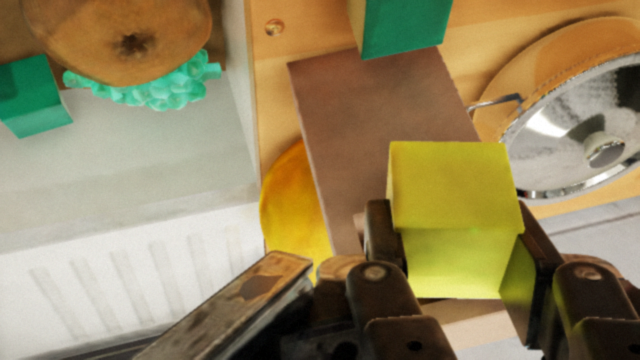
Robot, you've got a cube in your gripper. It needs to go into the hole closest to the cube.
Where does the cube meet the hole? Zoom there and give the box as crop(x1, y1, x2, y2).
crop(280, 0, 640, 360)
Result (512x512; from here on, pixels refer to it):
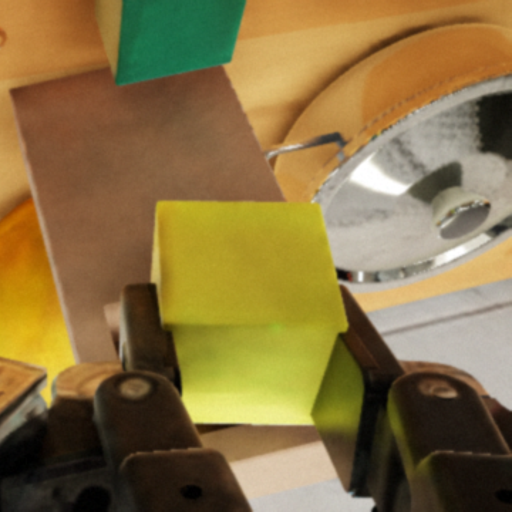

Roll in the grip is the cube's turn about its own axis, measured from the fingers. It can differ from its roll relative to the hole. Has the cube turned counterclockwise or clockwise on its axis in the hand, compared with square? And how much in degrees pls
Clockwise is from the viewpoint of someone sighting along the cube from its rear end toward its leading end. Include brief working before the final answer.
Across its leading end, its midline runs from (150,359) to (304,362)
Square in the fingers, that would run from (150,361) to (304,361)
So it's rolled about 1° clockwise
Final answer: 1 deg clockwise

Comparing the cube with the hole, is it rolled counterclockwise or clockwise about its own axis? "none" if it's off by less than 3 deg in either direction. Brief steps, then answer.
Across its leading end, its midline runs from (150,359) to (304,362)
Matched to the hole, that would run from (153,375) to (299,347)
So it's rolled about 14° clockwise
Final answer: clockwise

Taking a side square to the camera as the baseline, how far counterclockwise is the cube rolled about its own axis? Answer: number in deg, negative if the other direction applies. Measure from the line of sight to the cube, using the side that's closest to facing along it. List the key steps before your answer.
Across its leading end, its midline runs from (150,359) to (304,362)
Square to the camera, that would run from (152,346) to (304,377)
So it's rolled about 13° counterclockwise
Final answer: 13

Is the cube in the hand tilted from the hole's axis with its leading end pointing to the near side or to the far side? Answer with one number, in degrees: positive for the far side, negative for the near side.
-9

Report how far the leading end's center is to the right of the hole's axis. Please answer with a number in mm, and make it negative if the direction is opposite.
4.9

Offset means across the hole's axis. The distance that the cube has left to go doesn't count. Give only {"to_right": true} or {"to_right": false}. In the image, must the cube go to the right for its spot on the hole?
{"to_right": false}

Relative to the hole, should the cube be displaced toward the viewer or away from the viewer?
Away from the viewer

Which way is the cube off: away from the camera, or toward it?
toward
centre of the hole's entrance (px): (203,354)
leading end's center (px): (227,361)
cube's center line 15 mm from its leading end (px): (236,312)
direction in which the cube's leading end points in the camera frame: [0.03, 0.68, 0.73]
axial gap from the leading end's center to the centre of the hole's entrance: 7.8 mm
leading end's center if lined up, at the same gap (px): (204,335)
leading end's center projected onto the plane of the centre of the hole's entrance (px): (224,379)
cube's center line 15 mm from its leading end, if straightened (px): (232,322)
